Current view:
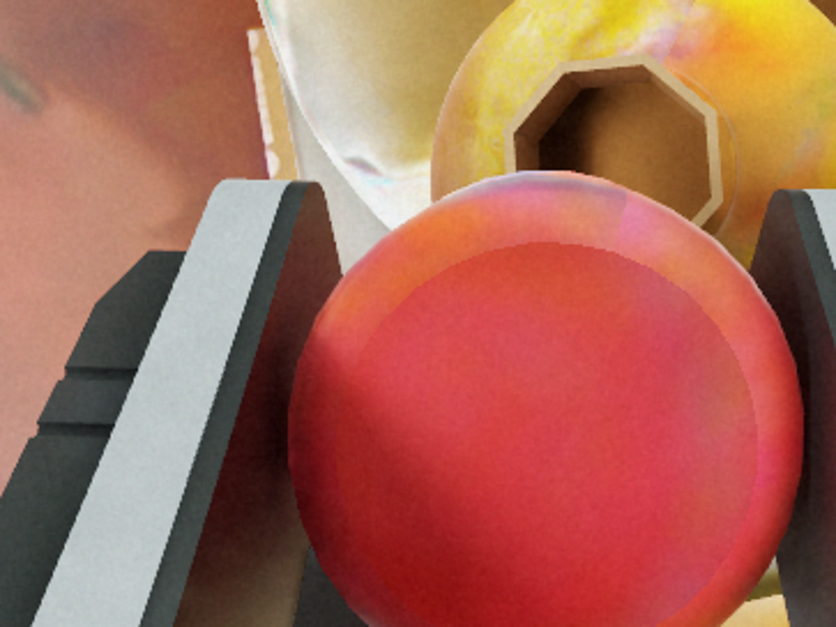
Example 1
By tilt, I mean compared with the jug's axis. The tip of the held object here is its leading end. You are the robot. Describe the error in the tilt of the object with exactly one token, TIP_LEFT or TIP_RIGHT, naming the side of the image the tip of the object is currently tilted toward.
TIP_LEFT

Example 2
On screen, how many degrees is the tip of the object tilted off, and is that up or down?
4°, up

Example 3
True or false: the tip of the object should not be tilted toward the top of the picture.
True

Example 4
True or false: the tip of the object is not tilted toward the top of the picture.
False

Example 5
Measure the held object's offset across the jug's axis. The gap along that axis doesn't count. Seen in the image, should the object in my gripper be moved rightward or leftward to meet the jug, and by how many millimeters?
Rightward, 2 mm

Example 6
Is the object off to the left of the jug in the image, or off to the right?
It's off to the left.

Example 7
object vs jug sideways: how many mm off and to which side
2 mm, left

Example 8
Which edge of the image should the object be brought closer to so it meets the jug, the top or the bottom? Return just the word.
top
